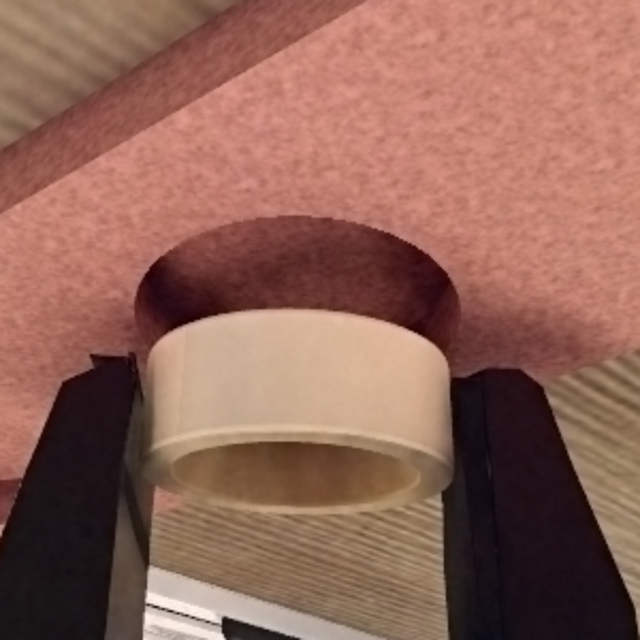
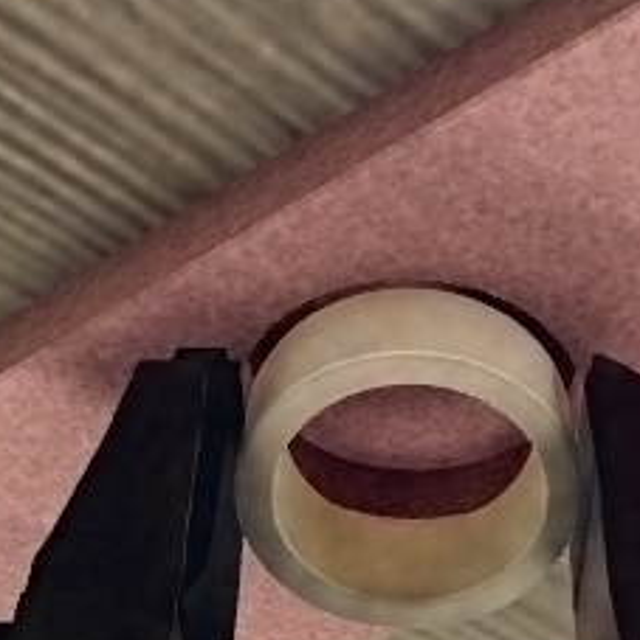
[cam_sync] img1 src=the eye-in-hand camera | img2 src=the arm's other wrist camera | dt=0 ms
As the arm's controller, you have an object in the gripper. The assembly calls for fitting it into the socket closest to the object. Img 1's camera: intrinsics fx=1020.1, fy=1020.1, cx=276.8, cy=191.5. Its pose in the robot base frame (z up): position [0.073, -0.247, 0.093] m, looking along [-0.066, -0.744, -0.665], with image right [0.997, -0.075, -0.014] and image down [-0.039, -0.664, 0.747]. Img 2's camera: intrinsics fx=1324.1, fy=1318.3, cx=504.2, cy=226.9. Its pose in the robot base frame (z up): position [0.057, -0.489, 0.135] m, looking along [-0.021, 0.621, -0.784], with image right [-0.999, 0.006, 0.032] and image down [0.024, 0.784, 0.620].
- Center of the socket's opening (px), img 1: [297, 321]
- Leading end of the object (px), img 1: [297, 366]
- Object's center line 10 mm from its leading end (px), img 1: [296, 439]
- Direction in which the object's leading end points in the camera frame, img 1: [0.03, -0.86, 0.50]
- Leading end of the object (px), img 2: [410, 424]
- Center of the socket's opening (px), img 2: [411, 408]
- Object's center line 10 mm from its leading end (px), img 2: [410, 473]
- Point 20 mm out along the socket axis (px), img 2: [408, 530]
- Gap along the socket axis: 5 mm
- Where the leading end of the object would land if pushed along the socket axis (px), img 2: [411, 393]
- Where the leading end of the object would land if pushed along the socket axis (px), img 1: [297, 332]

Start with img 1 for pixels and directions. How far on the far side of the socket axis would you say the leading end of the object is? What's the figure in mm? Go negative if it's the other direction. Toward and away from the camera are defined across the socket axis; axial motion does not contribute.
3

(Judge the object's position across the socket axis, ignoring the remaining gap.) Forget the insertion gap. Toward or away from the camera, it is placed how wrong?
Too far away from the camera

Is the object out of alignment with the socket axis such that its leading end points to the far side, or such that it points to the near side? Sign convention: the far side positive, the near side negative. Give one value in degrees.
-11

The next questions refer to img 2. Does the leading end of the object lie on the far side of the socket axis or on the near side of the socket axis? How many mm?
Near side, 3 mm

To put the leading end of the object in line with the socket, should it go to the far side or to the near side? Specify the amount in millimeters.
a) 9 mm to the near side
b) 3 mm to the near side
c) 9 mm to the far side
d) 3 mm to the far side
d
